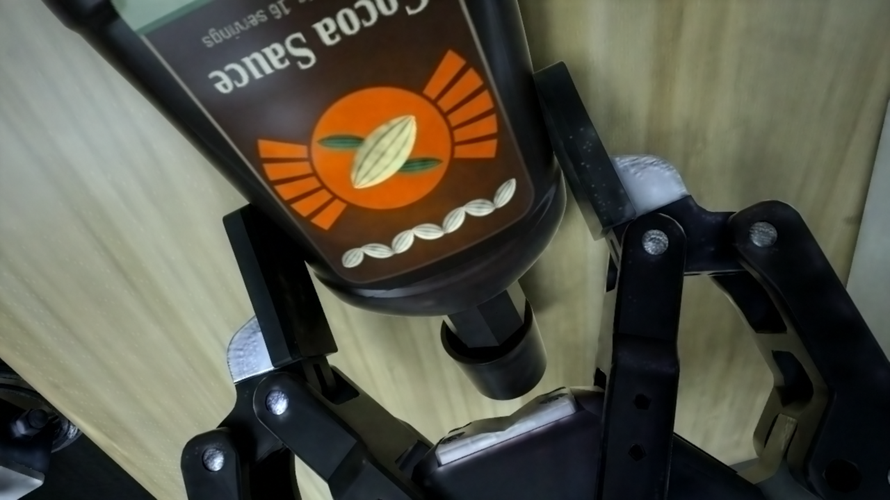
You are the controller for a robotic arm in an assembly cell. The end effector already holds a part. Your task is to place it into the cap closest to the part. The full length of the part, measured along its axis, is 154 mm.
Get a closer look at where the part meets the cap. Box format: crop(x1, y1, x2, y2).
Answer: crop(330, 110, 670, 450)
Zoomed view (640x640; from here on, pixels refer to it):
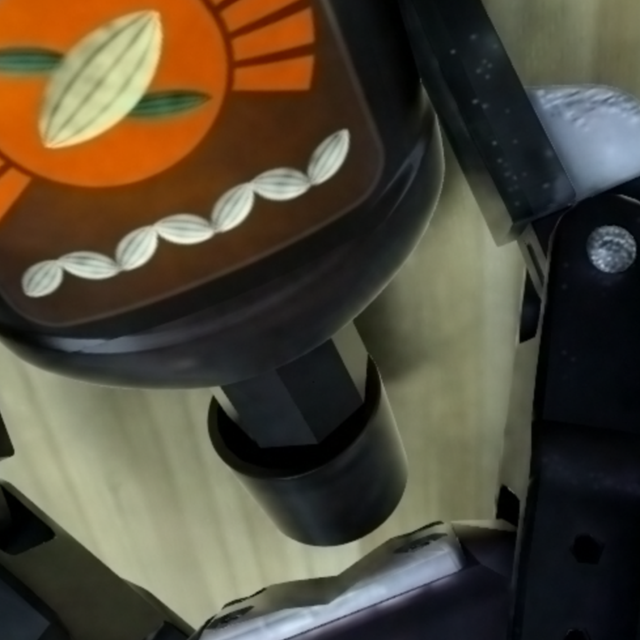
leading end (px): (296, 383)
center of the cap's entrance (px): (291, 399)
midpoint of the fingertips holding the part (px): (103, 27)
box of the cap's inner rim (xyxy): [217, 337, 368, 468]
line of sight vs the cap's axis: 41°
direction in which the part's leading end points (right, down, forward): [0.37, 0.63, 0.68]
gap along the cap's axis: 3 mm
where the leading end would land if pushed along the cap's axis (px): (302, 395)
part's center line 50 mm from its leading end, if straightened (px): (184, 171)
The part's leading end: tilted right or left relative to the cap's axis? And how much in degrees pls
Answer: right, 1°
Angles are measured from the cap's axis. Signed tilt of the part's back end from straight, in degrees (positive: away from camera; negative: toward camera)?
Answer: -2°
